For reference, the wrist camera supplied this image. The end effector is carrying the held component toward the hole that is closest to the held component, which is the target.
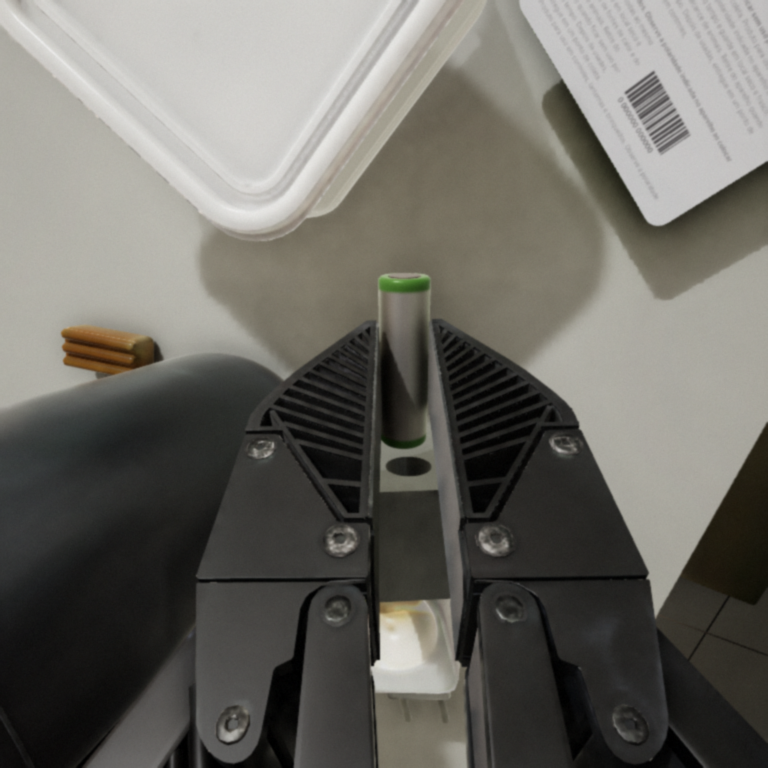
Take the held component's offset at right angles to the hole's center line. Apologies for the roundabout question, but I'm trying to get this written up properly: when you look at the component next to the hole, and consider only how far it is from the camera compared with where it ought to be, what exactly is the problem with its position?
It's too close to the camera
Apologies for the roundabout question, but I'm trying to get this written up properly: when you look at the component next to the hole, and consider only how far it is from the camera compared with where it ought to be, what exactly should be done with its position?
Move it farther from the camera
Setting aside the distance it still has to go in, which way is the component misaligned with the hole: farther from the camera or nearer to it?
Nearer
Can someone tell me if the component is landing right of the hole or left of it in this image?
It's landing left of it.
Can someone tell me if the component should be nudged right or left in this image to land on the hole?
It should be nudged right.
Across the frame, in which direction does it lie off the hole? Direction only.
left
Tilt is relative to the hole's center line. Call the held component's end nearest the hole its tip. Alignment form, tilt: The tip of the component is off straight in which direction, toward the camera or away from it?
The tip is off straight by 7° away from the camera.
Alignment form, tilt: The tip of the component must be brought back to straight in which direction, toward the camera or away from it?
The tip must be brought back 7° toward the camera.
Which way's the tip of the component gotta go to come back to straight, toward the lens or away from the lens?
Toward
